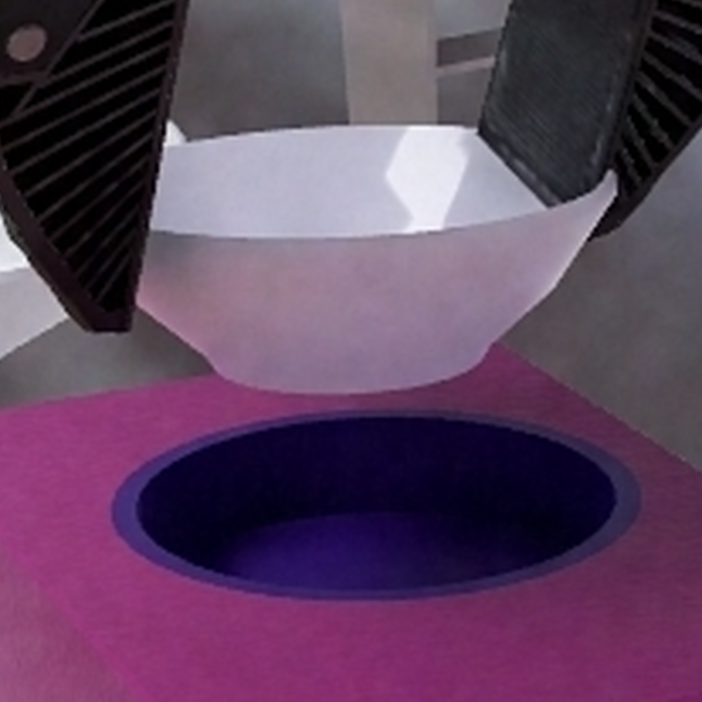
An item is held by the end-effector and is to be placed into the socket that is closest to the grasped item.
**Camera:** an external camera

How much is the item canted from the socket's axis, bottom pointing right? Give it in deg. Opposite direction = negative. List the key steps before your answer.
Bottom at [348, 356]
20 mm back along its center line: [342, 207]
If it were straight, that would be at [343, 209]
The difference has a component of 1.7 px left
At about 7.75 px/mm, that's 1.7 / 7.75 = 0.2 mm
Its rear end leans asin(0.2 / 20) = 1° that way, so its bottom points right
Final answer: 1
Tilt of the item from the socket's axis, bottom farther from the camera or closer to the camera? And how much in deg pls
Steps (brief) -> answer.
If it were straight, the item would be seen about 71° from end-on
It's seen about 75° from end-on
Its rear end leans 75 - 71 = 4° farther from the camera, so its bottom points closer to the camera
Final answer: closer, 4°
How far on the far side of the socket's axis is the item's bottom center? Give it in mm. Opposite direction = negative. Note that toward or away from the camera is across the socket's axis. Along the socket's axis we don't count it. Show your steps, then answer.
Bottom at [348, 356], socket at [375, 497]
Gap along the axis ≈ 19.2 mm
Pushed straight in, it lands at [353, 494]
Its miss has a component of 3.4 px farther from the camera
Scale that way ≈ 2.73 px/mm
Offset = 3.4 / 2.73 = 1.2 mm
Final answer: 1.2
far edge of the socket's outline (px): [372, 416]
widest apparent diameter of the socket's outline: 478 px
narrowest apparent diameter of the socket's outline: 173 px
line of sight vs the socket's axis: 69°
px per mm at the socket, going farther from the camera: 2.7
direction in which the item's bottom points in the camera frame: [0.04, 0.98, 0.21]
